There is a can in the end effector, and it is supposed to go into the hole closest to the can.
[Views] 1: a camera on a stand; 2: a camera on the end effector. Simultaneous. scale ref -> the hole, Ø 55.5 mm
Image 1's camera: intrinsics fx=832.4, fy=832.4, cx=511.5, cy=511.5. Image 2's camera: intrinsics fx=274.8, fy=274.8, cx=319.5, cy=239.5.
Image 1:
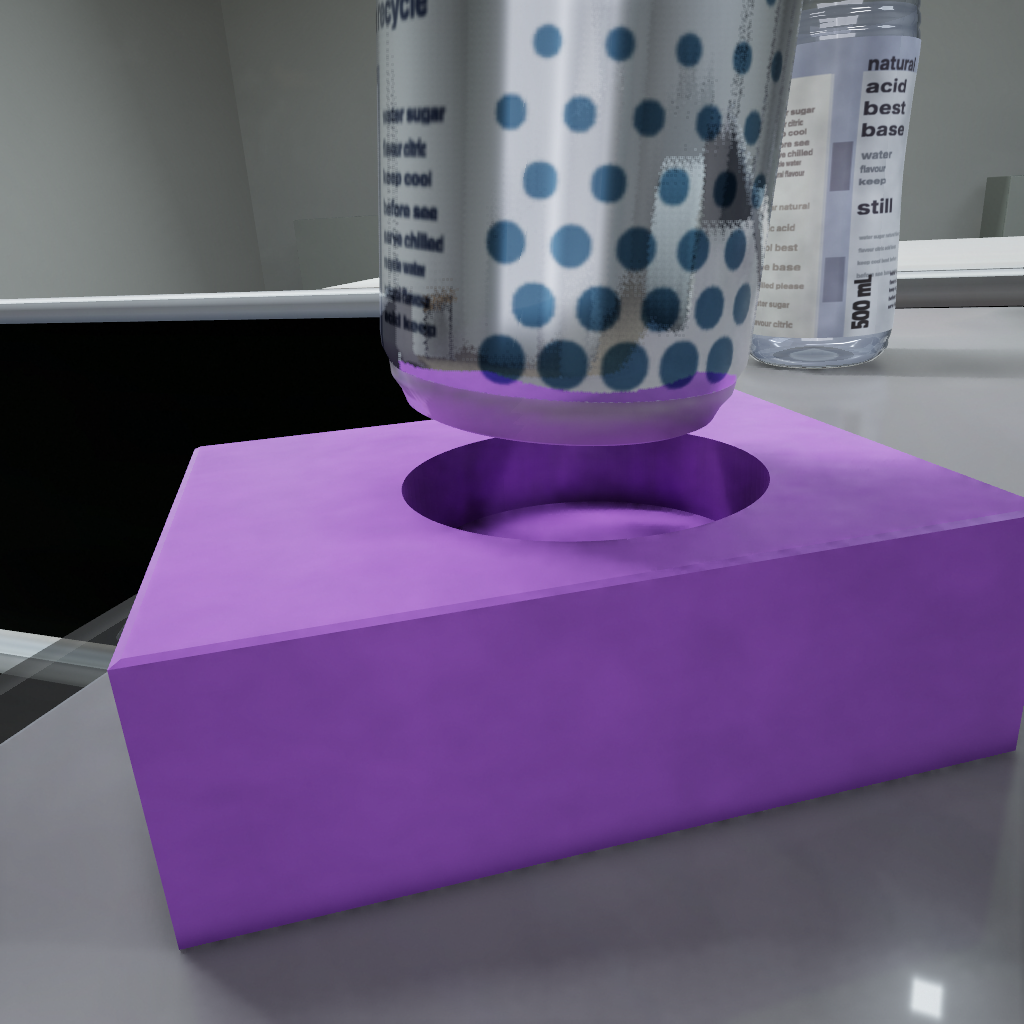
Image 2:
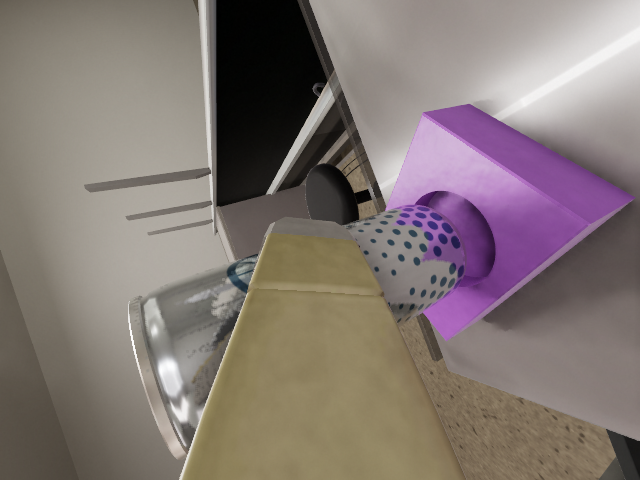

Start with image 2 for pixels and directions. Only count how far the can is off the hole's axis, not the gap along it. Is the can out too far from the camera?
Yes

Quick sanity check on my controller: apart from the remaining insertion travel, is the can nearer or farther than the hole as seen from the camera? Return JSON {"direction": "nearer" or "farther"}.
{"direction": "farther"}

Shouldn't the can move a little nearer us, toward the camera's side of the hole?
Yes

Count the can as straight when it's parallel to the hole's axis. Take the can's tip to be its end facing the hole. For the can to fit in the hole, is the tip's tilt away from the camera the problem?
Yes
